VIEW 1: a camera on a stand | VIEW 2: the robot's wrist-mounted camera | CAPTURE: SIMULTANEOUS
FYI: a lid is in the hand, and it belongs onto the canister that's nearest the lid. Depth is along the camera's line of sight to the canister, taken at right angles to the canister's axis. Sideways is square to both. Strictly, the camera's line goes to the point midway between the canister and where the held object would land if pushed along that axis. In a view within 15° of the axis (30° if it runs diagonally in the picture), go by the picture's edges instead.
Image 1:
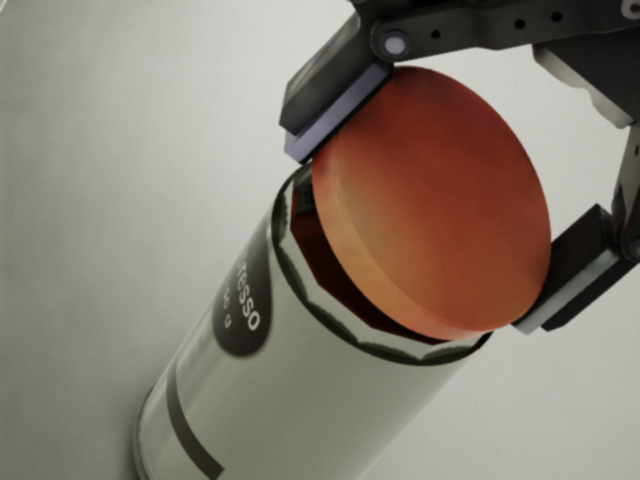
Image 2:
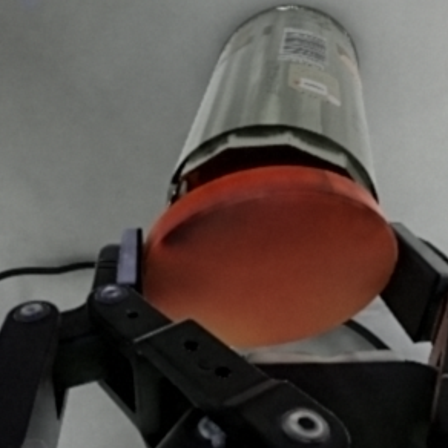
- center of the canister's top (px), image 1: x=403, y=237
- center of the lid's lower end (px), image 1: x=424, y=207
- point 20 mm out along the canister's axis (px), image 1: x=435, y=195
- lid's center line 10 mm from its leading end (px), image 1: x=448, y=194
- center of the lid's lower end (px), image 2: x=260, y=259
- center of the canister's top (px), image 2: x=264, y=233
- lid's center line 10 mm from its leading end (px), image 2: x=266, y=284
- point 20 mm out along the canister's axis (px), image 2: x=259, y=274
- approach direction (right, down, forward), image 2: [0.23, -0.65, 0.72]
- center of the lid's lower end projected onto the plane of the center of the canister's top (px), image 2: x=263, y=232
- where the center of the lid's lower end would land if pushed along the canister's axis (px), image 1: x=402, y=236

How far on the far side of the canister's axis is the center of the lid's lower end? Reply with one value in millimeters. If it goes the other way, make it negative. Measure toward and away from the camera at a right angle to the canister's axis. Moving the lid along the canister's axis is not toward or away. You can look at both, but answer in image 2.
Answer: -1

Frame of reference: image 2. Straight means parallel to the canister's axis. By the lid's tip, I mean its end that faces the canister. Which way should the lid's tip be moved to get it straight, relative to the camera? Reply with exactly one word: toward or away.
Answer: away

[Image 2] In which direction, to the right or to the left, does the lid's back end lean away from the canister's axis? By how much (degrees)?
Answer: right, 15°

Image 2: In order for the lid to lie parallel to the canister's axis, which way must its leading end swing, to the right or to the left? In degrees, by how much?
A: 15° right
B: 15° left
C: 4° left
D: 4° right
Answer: A
